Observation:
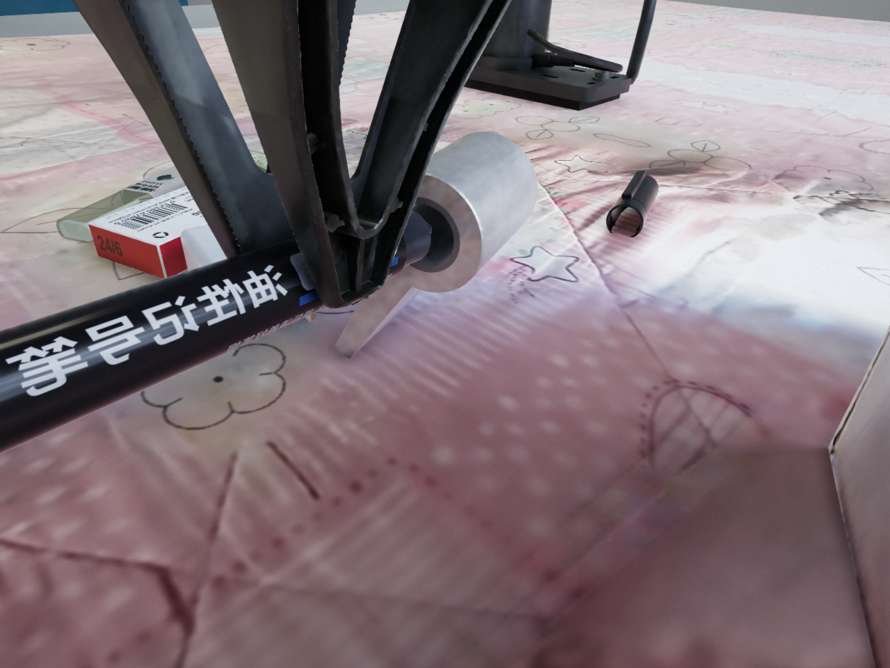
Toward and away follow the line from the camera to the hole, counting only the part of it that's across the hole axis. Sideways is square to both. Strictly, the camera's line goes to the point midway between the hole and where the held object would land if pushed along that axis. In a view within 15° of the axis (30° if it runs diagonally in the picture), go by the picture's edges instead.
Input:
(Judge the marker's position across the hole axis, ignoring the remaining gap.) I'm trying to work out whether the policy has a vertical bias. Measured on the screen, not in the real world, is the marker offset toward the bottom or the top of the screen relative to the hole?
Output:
Top
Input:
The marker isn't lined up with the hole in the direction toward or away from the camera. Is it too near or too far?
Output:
Too near
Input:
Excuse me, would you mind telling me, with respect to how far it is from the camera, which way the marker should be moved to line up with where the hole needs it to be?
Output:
Farther from the camera
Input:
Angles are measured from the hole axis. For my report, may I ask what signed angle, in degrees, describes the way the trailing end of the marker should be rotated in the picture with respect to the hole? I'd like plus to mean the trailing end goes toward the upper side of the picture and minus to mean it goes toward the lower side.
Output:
-10°
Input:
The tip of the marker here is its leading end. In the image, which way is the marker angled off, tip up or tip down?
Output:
Tip down
